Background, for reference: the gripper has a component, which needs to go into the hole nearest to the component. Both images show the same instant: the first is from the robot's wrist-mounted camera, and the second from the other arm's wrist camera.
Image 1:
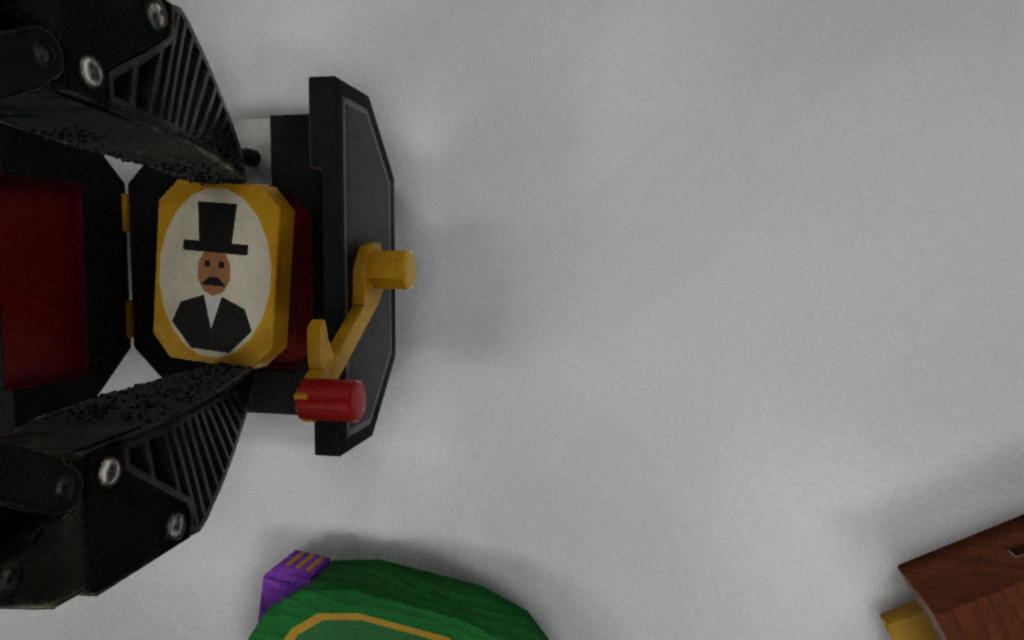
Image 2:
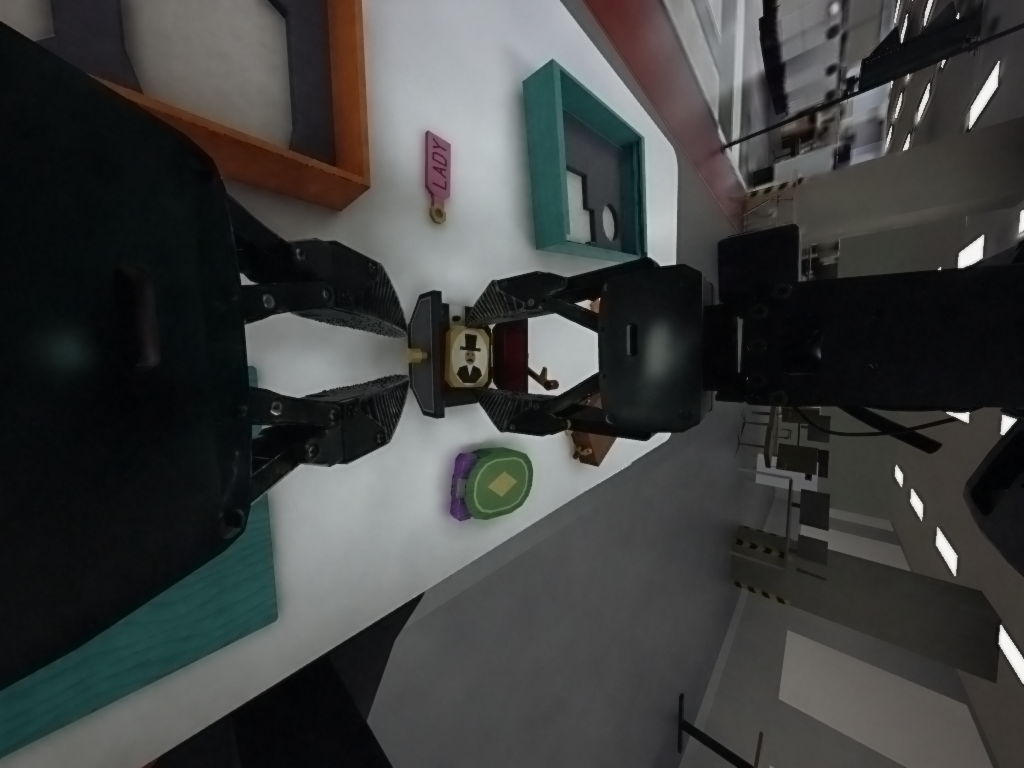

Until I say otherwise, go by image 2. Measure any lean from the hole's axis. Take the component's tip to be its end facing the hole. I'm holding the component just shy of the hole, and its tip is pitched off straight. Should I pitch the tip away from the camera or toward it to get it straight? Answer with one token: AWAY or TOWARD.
TOWARD
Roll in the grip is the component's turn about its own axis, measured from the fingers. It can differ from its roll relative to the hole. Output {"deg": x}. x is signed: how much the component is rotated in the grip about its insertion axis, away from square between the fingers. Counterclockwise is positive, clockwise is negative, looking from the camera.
{"deg": -6}
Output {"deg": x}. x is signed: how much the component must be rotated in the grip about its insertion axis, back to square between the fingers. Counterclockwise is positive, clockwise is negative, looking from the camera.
{"deg": 6}
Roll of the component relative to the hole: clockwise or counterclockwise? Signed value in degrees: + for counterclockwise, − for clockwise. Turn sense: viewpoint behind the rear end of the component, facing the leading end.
-5
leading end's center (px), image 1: (231, 273)
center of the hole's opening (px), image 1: (246, 281)
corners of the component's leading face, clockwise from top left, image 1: (177, 180), (297, 188), (286, 368), (169, 352)
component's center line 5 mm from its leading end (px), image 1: (218, 273)
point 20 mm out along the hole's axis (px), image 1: (203, 283)
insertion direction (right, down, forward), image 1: [0.20, -0.08, 0.98]
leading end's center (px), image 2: (465, 357)
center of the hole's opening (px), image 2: (458, 360)
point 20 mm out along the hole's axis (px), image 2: (474, 360)
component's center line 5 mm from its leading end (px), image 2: (468, 357)
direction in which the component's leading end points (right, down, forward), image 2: [-0.67, -0.03, 0.74]
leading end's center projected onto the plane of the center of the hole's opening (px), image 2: (459, 357)
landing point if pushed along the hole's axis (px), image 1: (247, 272)
